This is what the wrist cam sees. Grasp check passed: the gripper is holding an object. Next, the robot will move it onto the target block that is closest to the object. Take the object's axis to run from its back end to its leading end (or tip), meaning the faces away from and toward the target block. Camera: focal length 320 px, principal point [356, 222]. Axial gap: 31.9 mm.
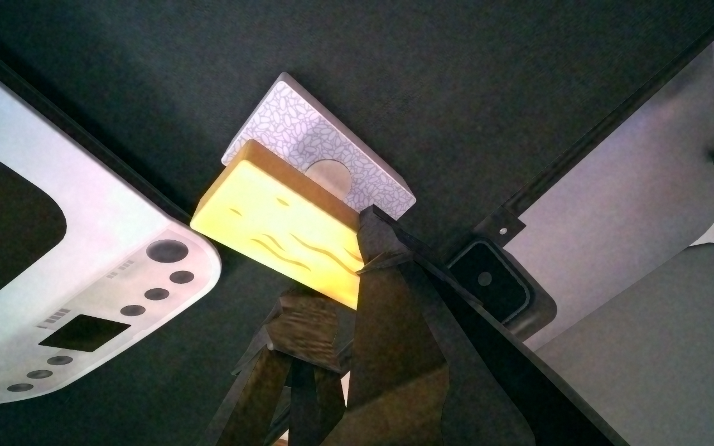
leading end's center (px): [336, 240]
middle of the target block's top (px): [327, 183]
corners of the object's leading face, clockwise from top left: [251, 134], [441, 270], [388, 304], [198, 200]
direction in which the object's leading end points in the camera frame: [-0.07, -0.66, 0.75]
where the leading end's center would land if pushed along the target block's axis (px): [329, 192]
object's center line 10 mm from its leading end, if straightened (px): [339, 260]
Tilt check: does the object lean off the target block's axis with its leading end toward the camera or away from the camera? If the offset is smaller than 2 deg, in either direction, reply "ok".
toward
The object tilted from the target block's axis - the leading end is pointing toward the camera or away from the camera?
toward
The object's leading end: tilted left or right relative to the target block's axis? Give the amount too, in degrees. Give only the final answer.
5 deg right
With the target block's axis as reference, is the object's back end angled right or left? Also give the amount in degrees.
5 deg left
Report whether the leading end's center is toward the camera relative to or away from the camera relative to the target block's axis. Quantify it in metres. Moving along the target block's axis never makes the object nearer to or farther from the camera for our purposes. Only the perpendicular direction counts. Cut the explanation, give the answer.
0.004 m away
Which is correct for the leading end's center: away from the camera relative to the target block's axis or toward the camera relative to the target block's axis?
away
